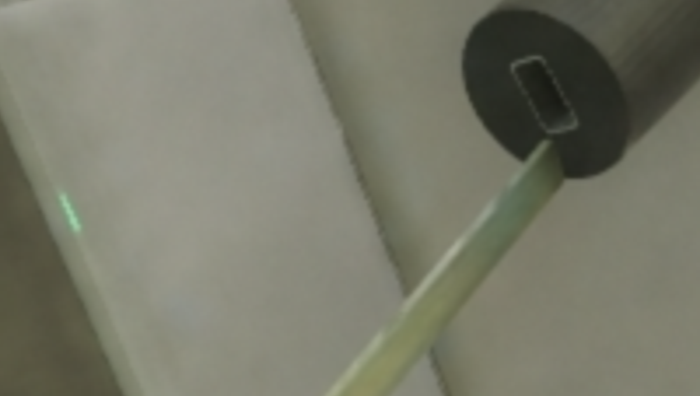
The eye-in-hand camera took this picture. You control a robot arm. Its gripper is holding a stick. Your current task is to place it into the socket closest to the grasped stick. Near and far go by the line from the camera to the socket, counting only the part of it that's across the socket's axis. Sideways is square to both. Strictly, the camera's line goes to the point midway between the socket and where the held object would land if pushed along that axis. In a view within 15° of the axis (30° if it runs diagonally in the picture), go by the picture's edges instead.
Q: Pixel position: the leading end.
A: (554, 160)
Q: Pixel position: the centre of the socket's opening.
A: (544, 95)
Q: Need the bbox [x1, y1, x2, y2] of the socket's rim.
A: [511, 57, 577, 132]
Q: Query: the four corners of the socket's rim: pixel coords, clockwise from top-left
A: (511, 66), (540, 57), (577, 124), (547, 132)
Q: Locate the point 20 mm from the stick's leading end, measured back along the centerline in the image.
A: (477, 252)
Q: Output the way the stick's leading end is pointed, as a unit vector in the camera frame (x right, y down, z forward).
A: [0.41, -0.44, 0.80]
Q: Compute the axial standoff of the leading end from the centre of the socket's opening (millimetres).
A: 1
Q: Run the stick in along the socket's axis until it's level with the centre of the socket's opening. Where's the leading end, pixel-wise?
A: (561, 153)
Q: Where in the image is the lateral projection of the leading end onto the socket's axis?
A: (537, 102)
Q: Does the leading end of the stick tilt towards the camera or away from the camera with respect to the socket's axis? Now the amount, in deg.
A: 13° away
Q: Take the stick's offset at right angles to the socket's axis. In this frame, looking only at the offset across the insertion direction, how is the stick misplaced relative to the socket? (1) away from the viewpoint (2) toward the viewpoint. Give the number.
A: 1
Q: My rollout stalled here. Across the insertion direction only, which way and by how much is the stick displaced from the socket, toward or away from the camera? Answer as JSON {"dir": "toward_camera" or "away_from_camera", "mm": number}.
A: {"dir": "away_from_camera", "mm": 4}
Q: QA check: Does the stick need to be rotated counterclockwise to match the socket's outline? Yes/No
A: Yes
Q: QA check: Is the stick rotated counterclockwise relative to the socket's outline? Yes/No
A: No
